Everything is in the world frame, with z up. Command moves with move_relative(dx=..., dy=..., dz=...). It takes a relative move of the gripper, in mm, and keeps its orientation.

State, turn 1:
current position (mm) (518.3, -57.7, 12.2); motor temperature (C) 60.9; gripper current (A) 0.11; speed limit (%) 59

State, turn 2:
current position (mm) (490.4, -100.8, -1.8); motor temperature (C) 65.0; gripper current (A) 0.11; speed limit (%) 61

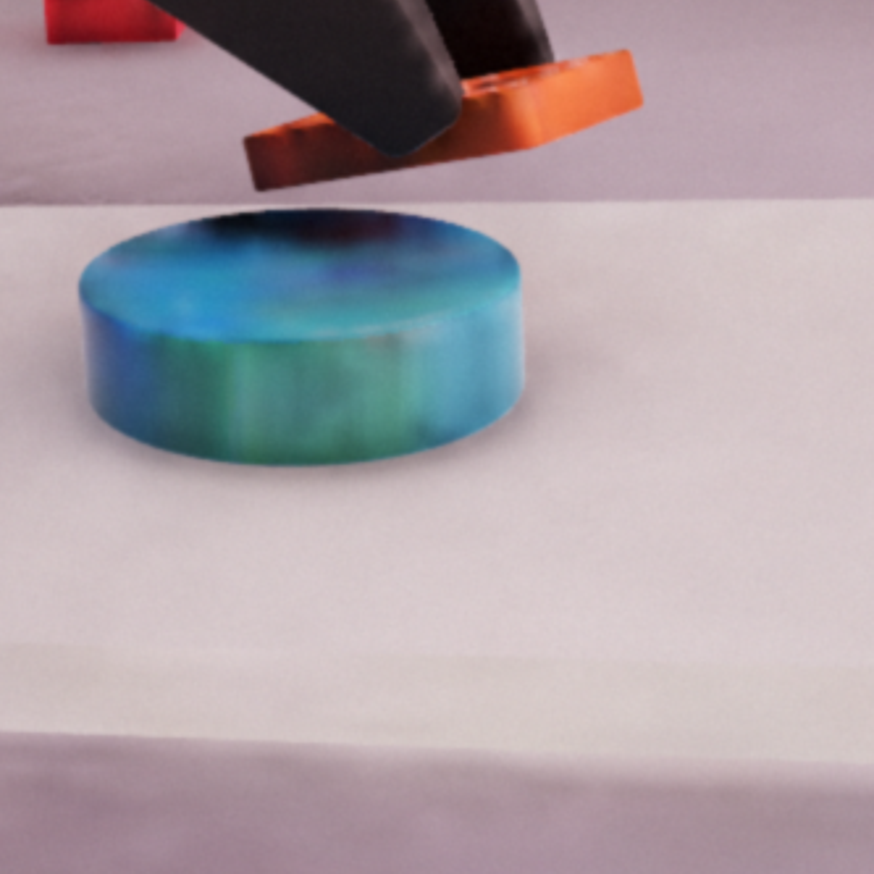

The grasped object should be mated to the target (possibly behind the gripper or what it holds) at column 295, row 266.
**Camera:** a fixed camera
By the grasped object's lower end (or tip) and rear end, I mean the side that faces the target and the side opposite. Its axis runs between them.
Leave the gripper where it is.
move_relative(dx=0.0, dy=0.0, dz=0.0)
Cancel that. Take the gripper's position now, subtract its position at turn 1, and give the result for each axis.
(-27.9, -43.1, -14.0)
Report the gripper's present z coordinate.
-1.8 mm
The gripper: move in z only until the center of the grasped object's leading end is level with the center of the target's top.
move_relative(dx=0.0, dy=0.0, dz=-9.7)
